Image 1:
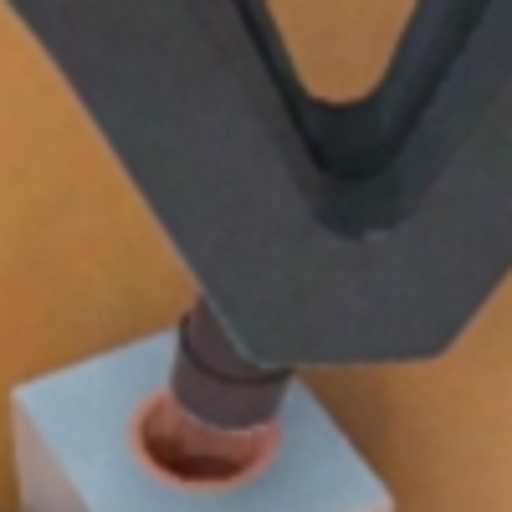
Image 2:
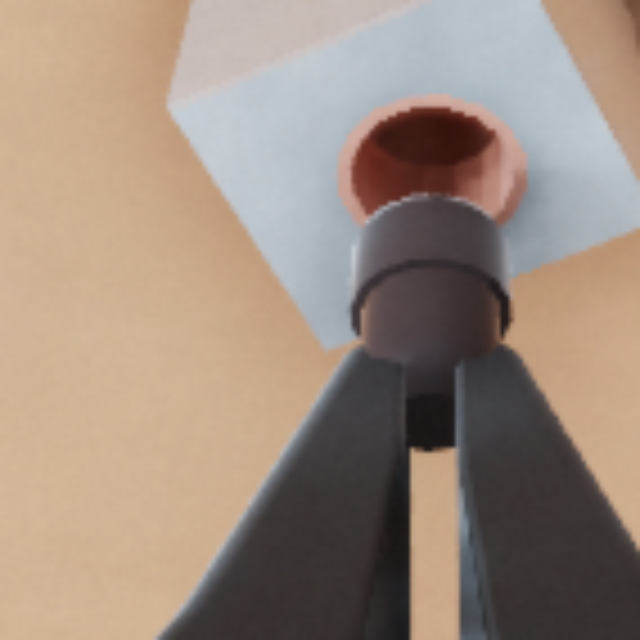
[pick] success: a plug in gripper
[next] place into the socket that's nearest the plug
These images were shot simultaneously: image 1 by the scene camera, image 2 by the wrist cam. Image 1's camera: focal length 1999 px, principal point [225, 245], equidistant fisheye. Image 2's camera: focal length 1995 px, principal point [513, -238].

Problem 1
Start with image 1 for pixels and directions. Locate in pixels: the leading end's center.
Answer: [226, 394]
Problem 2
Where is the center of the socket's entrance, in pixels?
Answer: [204, 433]
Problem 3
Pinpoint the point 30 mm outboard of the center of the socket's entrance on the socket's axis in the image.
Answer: [205, 122]
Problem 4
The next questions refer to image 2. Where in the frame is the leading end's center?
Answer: [431, 240]
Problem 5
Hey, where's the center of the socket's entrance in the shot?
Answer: [432, 175]
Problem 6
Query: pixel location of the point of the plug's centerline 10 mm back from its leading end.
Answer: [431, 377]
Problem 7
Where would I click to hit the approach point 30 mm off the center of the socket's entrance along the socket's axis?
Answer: [422, 556]
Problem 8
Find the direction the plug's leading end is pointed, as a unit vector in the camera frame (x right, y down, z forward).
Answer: [-0.03, -0.55, 0.84]
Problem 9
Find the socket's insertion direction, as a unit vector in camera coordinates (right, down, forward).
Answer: [-0.02, -0.40, 0.92]
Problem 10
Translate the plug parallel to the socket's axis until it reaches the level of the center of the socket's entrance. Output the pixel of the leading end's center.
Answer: [432, 197]
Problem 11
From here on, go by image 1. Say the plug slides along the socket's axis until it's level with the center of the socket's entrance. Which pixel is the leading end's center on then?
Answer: [225, 432]
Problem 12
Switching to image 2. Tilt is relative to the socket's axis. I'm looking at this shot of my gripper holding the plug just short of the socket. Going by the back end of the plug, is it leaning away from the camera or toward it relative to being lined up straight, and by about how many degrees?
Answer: Away from the camera, 9.6°
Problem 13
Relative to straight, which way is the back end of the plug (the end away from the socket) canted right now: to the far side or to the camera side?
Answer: Far side
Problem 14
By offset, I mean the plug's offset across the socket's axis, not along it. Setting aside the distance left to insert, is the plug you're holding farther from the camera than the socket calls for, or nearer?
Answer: Farther
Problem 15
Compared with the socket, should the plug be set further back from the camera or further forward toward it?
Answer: Further forward
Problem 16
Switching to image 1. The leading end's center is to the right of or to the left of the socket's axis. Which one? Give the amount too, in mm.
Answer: 2 mm right
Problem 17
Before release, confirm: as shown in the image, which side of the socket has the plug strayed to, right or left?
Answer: Right
